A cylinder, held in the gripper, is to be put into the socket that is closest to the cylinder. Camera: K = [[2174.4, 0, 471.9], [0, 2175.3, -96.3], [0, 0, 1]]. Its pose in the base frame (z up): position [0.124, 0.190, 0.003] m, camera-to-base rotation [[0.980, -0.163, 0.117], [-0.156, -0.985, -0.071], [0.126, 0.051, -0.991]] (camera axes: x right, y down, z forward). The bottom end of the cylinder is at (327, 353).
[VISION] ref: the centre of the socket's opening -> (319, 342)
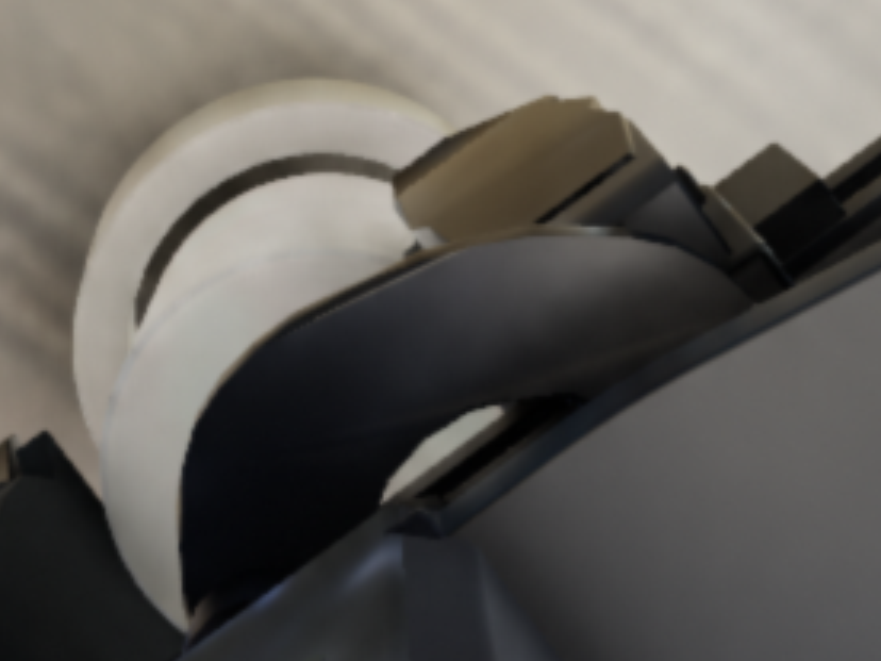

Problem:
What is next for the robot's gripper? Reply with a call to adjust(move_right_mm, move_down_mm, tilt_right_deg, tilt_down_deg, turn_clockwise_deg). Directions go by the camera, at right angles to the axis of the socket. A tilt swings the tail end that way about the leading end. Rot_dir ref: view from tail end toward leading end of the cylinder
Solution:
adjust(0.0, 1.7, 4, 1, 0)
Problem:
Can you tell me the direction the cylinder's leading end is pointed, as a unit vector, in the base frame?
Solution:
[0.07, -0.02, -1.00]
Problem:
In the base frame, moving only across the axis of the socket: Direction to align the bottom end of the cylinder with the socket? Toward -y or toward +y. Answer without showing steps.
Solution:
-y
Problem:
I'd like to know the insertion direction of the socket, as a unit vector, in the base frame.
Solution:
[0.00, 0.00, -1.00]
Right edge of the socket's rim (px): (508, 336)
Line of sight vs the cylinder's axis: 14°
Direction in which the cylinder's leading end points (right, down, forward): [-0.05, -0.04, 1.00]
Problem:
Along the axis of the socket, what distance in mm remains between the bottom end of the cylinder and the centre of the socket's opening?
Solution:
Hard to tell from nearly end-on: probably 5 to 25 mm. A side view would help.
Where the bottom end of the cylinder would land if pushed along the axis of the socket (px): (319, 322)
